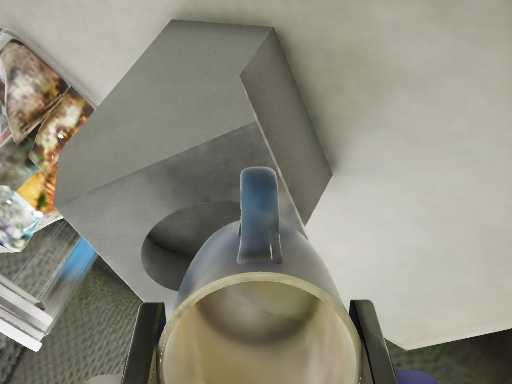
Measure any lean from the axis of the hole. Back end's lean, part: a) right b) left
b
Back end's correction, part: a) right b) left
a
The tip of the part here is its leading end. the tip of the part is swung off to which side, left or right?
right
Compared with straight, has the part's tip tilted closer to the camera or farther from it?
Farther from the camera.
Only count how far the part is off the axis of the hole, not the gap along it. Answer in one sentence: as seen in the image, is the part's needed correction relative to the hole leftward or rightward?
Its needed correction is leftward.
